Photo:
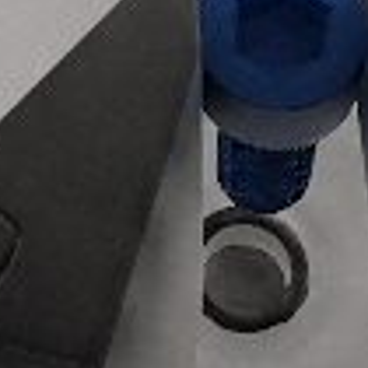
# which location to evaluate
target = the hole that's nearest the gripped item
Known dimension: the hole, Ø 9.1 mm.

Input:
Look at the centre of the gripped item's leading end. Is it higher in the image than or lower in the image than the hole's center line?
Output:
Higher

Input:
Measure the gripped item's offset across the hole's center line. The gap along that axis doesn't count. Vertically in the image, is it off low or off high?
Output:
High

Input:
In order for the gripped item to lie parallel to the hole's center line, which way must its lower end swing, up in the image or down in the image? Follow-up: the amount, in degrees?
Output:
Up, 4°

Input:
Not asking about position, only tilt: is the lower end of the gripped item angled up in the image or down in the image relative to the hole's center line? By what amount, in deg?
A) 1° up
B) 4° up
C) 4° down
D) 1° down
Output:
C

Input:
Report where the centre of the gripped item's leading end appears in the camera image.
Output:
(263, 170)

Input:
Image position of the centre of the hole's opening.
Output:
(244, 268)

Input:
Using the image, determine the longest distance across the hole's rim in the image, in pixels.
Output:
94 px

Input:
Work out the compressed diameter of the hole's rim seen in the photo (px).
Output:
91 px

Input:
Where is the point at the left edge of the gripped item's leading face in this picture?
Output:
(215, 170)

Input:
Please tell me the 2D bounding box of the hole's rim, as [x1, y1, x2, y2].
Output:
[198, 223, 291, 315]

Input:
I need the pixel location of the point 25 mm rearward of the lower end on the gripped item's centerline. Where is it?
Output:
(278, 42)

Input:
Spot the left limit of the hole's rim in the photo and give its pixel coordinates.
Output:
(198, 269)

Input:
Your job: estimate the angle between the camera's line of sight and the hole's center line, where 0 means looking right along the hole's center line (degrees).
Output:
14°

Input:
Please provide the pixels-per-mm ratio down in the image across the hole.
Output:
10.1

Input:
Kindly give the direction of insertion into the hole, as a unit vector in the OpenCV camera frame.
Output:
[0.04, 0.46, 0.89]

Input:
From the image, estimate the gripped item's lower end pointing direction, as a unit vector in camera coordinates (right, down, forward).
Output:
[0.04, 0.52, 0.86]

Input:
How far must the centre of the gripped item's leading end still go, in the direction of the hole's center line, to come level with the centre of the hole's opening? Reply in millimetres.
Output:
Hard to tell from nearly end-on: roughly 21 to 38 mm. A side view would settle it.

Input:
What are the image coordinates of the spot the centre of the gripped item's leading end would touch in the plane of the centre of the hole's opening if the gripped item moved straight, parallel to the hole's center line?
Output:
(249, 252)

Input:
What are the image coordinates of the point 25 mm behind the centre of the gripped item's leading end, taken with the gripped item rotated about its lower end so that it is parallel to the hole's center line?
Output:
(282, 64)

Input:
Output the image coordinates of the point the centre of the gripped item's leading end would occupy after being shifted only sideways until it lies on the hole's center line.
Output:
(258, 188)

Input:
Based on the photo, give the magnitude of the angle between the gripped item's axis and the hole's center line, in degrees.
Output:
4°
